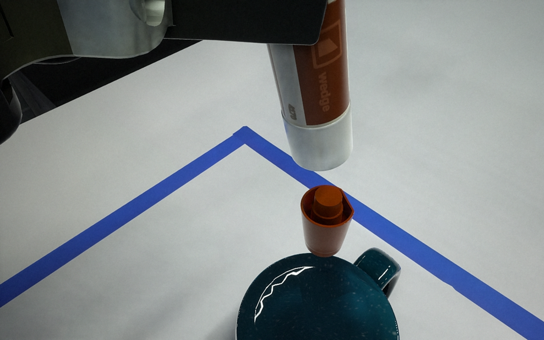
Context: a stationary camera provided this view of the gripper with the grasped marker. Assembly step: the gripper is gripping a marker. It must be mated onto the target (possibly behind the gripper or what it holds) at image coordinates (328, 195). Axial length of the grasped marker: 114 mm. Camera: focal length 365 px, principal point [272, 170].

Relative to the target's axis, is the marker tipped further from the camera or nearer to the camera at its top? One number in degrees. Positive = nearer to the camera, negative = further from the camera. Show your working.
Bottom at [321, 148]
30 mm back along its center line: [308, 58]
If it were straight, that would be at [329, 52]
The difference has a component of 5.7 px nearer to the camera
At about 2.25 px/mm, that's 5.7 / 2.25 = 2.5 mm
Its top leans asin(2.5 / 30) = 5° that way, so its bottom points further from the camera
Answer: 5
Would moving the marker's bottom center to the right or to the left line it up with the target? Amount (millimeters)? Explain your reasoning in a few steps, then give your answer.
Bottom at [321, 148], target at [328, 195]
Gap along the axis ≈ 23.0 mm
Pushed straight on, it lands at [317, 198]
Its miss has a component of 11.0 px to the left
Scale that way ≈ 3.01 px/mm
Offset = 11.0 / 3.01 = 3.7 mm
Answer: right, 3.7 mm
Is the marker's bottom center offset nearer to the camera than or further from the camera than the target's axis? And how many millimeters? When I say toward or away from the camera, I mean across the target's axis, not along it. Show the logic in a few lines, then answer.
Bottom at [321, 148], target at [328, 195]
Gap along the axis ≈ 23.0 mm
Pushed straight on, it lands at [317, 198]
Its miss has a component of 4.0 px nearer to the camera
Scale that way ≈ 2.3 px/mm
Offset = 4.0 / 2.3 = 1.7 mm
Answer: nearer, 1.7 mm
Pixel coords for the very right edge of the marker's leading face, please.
[352, 147]
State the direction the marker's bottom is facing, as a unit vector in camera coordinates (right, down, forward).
[0.20, 0.63, 0.75]
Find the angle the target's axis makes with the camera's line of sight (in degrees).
40°
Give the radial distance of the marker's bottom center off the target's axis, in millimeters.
4.0 mm
